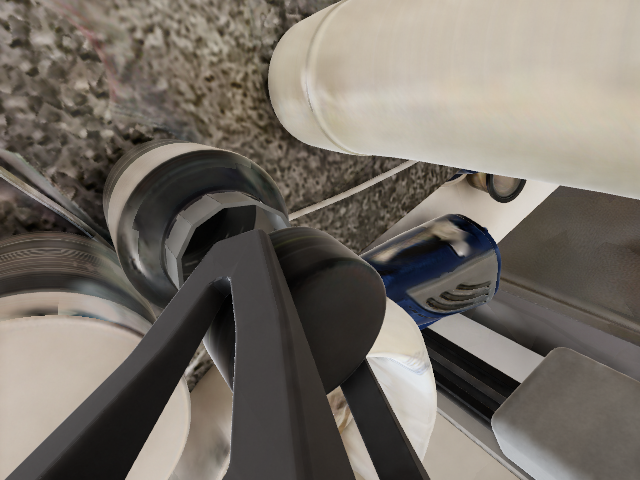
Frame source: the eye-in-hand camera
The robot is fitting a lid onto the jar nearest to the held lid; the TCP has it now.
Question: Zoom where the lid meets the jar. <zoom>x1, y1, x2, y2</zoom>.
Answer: <zoom>110, 140, 410, 440</zoom>
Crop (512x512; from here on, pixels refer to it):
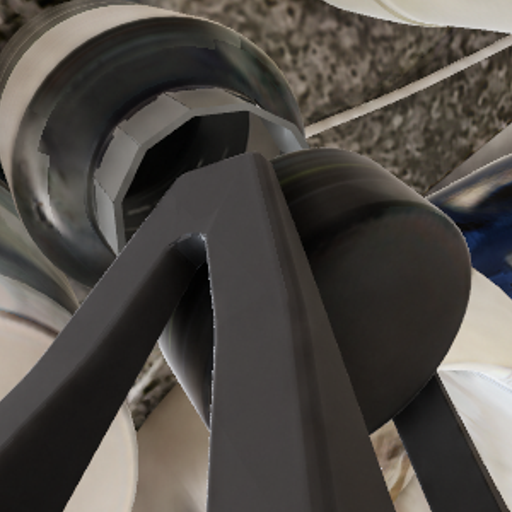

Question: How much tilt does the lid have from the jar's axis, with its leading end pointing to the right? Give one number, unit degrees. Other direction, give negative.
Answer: -4.4

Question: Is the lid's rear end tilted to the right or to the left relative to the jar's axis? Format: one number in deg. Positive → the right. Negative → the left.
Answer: +4.4

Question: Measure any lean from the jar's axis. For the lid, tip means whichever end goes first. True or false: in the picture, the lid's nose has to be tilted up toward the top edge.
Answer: False

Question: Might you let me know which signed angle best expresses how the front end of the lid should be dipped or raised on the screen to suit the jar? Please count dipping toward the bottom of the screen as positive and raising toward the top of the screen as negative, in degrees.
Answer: +12.1°

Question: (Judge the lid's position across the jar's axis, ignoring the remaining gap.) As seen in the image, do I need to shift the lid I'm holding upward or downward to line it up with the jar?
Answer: upward
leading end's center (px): [287, 272]
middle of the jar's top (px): [226, 211]
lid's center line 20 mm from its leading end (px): [353, 345]
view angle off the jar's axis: 27.1°
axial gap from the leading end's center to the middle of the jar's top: 20 mm
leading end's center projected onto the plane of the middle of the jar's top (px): [243, 233]
